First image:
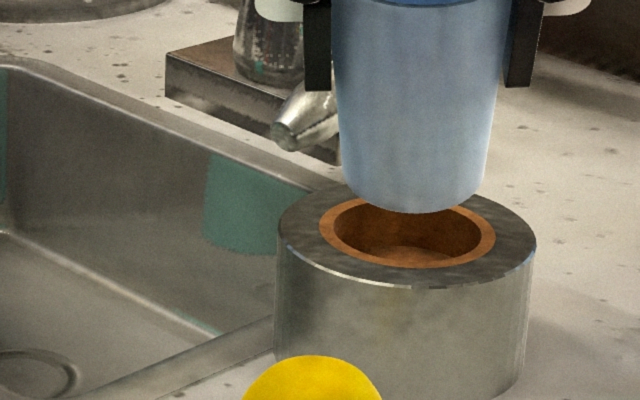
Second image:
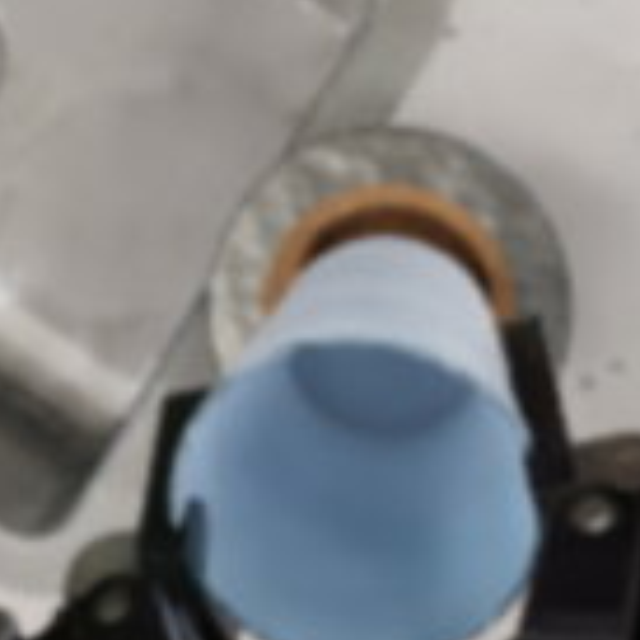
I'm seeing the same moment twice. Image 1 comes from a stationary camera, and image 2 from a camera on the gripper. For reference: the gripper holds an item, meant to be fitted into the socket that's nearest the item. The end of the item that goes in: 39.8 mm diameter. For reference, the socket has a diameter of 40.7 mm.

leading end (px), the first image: [412, 172]
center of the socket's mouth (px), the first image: [407, 230]
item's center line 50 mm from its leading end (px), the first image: [418, 12]
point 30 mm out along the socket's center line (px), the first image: [415, 127]
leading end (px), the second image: [386, 338]
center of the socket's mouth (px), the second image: [387, 311]
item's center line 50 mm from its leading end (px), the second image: [366, 459]
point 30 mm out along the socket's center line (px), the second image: [377, 323]
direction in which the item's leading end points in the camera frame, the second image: [0.05, -0.23, 0.97]
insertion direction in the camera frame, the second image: [0.05, 0.02, 1.00]
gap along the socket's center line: 19 mm
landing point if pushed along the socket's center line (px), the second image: [391, 330]
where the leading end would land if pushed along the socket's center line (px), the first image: [407, 235]
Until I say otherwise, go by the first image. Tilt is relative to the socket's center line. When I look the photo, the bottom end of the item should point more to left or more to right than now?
left
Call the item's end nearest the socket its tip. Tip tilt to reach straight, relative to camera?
14° toward the camera.
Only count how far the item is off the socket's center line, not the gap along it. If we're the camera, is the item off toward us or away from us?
toward us
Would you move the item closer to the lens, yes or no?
No
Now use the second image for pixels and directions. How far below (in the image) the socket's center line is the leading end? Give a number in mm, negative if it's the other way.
4
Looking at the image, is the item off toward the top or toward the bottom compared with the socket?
It's off toward the bottom of the image.
